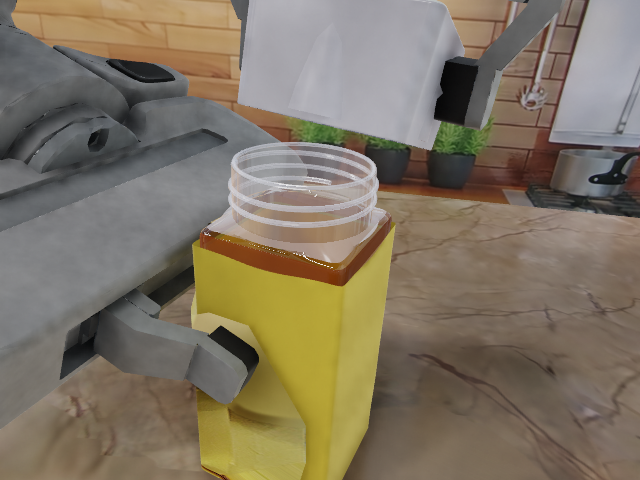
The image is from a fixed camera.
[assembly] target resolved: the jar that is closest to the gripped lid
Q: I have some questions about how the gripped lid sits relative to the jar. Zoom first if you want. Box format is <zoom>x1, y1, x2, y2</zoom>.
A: <zoom>140, 0, 470, 330</zoom>
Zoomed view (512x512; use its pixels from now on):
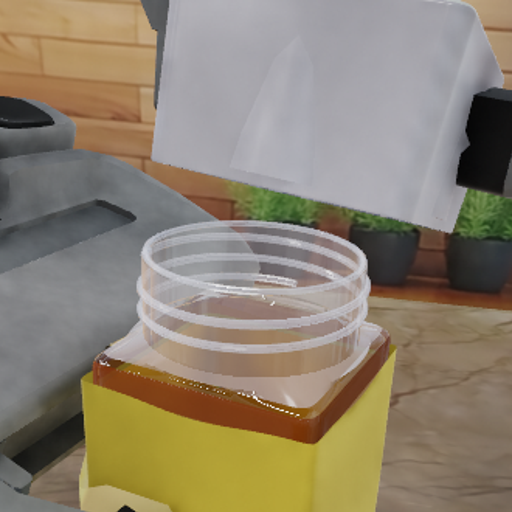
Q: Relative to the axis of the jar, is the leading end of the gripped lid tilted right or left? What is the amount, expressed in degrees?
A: left, 10 deg
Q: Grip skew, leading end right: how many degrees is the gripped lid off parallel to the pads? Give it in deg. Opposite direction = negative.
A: 1
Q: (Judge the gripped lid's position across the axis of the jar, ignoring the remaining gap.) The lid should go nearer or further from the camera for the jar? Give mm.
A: Further, 2.1 mm.
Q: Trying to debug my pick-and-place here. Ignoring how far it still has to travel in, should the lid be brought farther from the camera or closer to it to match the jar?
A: Farther
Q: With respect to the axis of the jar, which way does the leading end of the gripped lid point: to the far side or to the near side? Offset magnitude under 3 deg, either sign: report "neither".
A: near side
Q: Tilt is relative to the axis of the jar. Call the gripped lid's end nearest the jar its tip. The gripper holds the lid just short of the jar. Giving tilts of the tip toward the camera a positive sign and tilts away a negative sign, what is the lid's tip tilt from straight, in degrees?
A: +14°
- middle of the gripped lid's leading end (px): (313, 200)
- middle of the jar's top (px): (255, 250)
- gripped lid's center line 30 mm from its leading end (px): (349, 48)
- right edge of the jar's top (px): (368, 257)
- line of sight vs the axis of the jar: 73 deg
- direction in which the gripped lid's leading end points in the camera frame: [-0.23, 0.95, 0.21]
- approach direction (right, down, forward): [-0.06, 0.90, 0.44]
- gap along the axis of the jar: 12.1 mm
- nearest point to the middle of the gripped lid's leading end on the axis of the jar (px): (258, 194)
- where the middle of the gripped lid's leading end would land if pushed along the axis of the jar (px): (309, 257)
